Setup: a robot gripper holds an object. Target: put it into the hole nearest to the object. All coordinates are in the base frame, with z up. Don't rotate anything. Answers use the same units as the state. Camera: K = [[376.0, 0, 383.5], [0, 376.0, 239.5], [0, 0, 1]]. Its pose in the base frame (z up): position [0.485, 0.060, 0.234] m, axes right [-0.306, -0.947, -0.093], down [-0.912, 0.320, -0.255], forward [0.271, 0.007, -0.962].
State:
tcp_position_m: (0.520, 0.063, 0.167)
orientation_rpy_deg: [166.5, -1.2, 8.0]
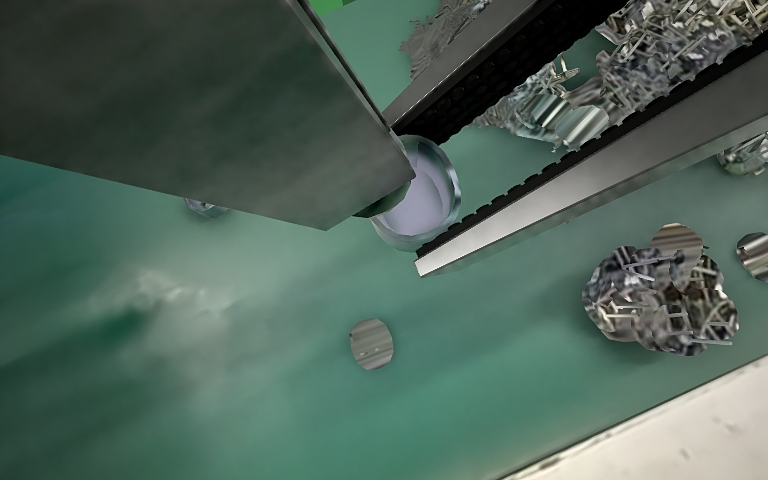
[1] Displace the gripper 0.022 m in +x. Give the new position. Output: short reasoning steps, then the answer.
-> Now at (0.520, 0.063, 0.167)
Move by (0.022, 0.000, 0.000)
x: 0.520 + 0.022 = 0.542
y: 0.063 + 0.000 = 0.063
z: 0.167 + 0.000 = 0.167
Final answer: (0.542, 0.063, 0.167)

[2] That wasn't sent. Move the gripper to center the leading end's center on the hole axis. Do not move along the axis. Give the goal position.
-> (0.514, 0.054, 0.167)

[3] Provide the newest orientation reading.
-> [166.5, -1.2, 8.0]
